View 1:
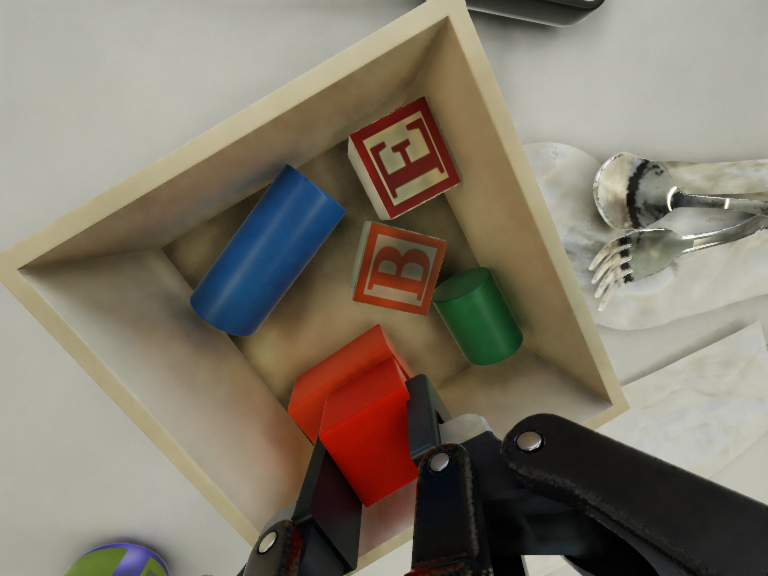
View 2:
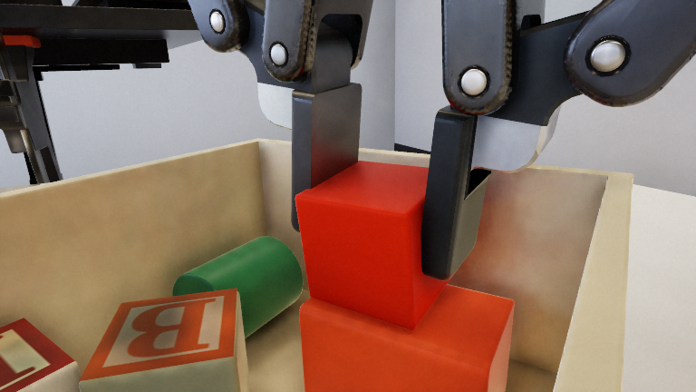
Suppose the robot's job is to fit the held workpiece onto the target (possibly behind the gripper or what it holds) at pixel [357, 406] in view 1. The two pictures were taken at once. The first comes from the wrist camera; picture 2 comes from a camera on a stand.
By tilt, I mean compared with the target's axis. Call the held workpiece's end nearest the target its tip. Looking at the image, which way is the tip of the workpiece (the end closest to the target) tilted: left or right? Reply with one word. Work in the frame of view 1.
right
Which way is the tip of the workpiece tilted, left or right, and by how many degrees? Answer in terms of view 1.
Right, 2 degrees
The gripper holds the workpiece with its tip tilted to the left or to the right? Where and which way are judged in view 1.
The tip is tilted to the right.
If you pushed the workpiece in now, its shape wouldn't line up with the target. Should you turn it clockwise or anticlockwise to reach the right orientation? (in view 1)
Turn it anticlockwise.
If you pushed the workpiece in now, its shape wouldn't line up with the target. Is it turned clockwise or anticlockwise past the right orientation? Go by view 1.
It's turned clockwise past it.
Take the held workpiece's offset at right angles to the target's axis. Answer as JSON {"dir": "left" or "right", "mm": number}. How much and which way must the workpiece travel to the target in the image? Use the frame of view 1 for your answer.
{"dir": "left", "mm": 7.9}
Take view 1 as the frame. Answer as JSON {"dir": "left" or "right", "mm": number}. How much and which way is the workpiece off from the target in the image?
{"dir": "right", "mm": 7.9}
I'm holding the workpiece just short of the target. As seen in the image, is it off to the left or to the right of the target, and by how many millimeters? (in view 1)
To the right, 7.9 mm
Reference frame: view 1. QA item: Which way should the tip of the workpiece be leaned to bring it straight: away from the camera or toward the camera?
The tip should be leaned 6° toward the camera.
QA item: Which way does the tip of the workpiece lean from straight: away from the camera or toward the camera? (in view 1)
The tip leans 6° away from the camera.
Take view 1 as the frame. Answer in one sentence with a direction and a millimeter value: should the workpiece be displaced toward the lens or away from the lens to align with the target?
It should be displaced 0.6 mm away from the lens.
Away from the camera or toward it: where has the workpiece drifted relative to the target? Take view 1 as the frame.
Toward it
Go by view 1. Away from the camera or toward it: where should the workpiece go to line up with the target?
Away from it
